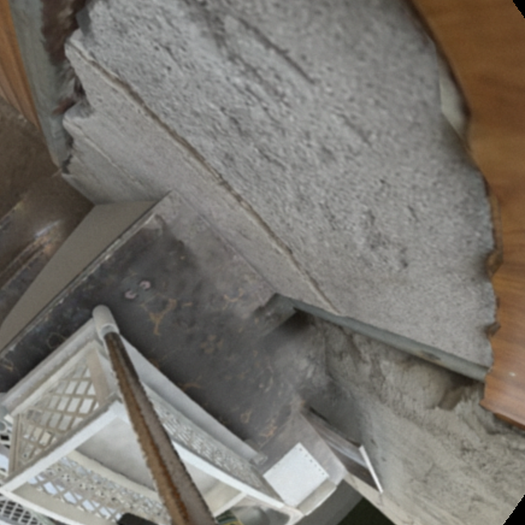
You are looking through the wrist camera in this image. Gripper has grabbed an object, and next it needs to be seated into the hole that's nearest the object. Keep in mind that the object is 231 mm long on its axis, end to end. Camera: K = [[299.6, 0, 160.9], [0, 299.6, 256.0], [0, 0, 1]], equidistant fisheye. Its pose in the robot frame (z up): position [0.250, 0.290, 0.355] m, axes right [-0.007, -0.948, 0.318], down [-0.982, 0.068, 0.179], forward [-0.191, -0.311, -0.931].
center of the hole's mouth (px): (108, 332)
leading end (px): (111, 339)
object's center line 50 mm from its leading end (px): (122, 366)
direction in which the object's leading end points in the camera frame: [-0.30, -0.13, 0.95]
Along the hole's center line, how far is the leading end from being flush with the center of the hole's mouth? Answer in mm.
Can't tell exactly at this size: roughly 7 to 37 mm. A closer look would help.
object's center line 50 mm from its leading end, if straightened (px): (123, 369)
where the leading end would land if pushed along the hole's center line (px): (106, 327)
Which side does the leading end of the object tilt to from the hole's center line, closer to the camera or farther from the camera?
farther
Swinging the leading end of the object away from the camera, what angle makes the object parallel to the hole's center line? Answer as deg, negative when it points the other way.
-3
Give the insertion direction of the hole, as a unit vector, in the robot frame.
[0.00, 0.00, -1.00]
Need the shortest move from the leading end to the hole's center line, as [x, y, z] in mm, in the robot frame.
[-6.3, -1.3, 0.0]
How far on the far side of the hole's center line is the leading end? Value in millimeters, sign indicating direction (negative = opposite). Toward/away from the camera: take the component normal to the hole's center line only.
-6.4
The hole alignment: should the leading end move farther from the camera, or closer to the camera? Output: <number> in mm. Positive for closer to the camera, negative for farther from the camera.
-6.4
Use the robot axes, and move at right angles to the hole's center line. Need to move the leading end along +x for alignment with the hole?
no
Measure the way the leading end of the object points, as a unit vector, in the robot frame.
[-0.05, -0.02, -1.00]
